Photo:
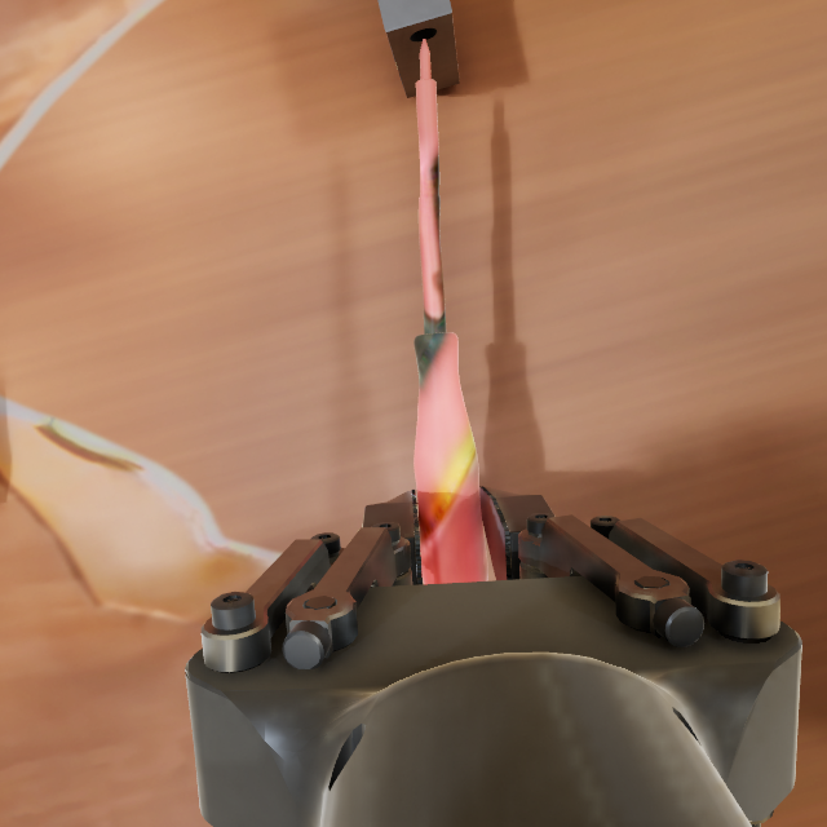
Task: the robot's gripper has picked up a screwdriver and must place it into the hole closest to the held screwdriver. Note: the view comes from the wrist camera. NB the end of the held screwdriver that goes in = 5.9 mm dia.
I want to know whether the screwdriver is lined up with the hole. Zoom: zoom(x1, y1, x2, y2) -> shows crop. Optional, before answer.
zoom(370, 0, 500, 130)
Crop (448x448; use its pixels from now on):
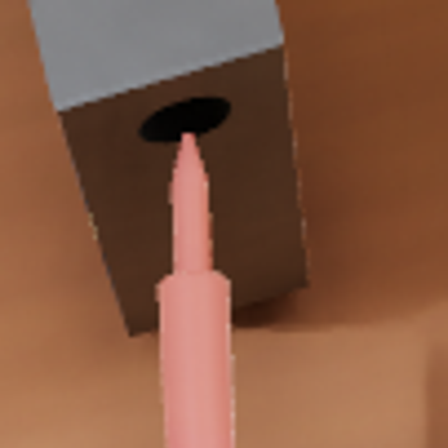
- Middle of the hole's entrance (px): [185, 120]
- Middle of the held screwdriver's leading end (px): [187, 134]
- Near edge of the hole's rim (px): [180, 100]
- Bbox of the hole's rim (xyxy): [138, 96, 231, 143]
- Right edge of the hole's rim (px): [231, 106]
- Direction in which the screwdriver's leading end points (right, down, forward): [-0.06, -1.00, -0.06]
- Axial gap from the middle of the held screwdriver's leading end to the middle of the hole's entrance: 3 mm
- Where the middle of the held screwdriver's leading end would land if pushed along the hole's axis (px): [180, 103]

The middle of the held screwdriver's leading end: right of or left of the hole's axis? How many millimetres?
0 mm

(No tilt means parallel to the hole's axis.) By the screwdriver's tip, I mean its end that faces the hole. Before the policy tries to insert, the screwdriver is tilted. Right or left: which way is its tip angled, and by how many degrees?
Right, 10 degrees

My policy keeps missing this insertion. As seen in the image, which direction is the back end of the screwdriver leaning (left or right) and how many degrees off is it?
Left, 10 degrees

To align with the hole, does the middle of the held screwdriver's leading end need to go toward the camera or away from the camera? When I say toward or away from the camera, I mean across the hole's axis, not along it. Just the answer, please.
Away
